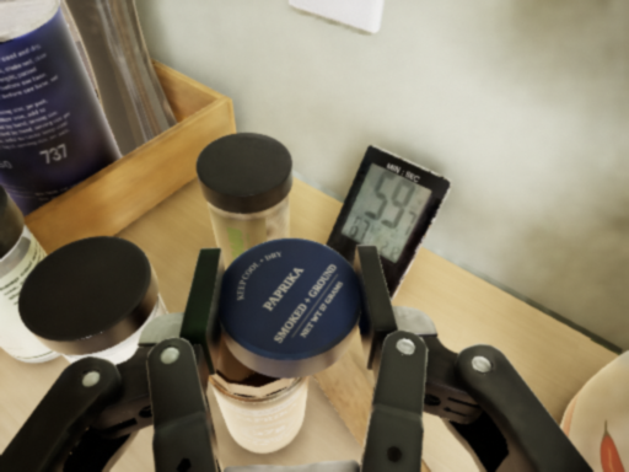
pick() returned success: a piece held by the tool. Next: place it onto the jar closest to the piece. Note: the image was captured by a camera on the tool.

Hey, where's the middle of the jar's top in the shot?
(256,330)

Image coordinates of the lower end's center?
(290,312)

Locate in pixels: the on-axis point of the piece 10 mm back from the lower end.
(289,296)

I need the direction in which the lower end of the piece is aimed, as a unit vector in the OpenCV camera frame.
[-0.03, 0.67, 0.74]

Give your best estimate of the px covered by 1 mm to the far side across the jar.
2.4

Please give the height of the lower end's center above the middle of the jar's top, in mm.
13.2

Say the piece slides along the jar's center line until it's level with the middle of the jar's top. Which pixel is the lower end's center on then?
(290,328)

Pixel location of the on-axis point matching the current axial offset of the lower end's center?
(253,313)

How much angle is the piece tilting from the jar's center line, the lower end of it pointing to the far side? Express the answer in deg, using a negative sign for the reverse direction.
-3

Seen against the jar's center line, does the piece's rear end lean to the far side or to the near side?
Far side
